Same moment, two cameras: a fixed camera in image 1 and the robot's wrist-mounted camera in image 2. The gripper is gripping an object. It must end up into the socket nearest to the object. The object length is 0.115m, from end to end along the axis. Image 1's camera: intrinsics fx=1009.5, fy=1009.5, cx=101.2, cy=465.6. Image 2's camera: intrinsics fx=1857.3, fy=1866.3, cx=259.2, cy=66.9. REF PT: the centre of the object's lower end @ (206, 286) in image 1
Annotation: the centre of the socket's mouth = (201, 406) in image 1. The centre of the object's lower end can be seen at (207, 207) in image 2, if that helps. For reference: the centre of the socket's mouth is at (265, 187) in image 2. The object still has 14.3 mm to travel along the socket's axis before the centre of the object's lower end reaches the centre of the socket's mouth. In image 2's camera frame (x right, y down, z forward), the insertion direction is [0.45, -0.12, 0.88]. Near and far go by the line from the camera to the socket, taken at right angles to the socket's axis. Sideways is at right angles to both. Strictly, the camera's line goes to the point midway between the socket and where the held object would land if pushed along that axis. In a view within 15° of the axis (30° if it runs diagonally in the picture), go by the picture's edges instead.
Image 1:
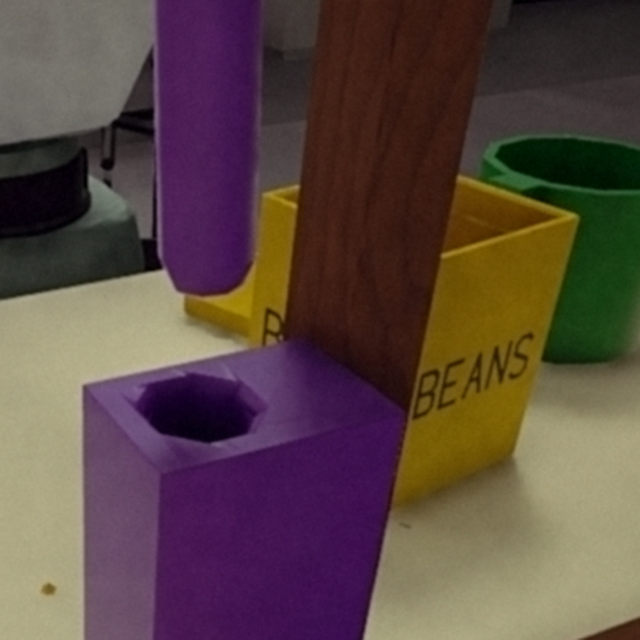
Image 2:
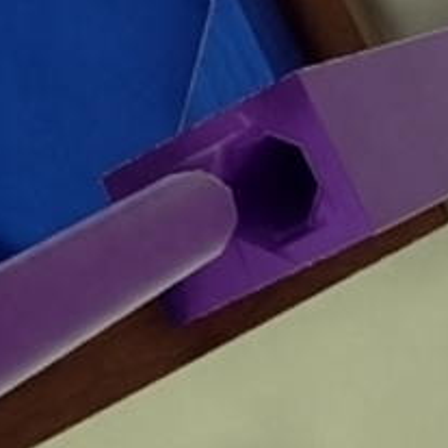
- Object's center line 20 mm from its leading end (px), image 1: (207, 76)
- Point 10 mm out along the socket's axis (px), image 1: (206, 322)
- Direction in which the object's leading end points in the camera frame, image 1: [0.05, 0.86, 0.51]
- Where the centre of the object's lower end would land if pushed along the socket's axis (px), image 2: (267, 183)
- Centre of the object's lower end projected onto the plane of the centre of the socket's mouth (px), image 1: (198, 408)
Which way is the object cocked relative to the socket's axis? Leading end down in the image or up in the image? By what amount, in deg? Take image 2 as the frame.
Up, 4°
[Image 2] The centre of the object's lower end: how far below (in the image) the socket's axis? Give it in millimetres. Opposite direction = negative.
0
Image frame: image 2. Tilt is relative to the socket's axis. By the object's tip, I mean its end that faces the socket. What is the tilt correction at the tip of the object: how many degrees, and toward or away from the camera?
2° toward the camera
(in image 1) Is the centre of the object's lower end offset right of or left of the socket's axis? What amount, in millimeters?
0 mm
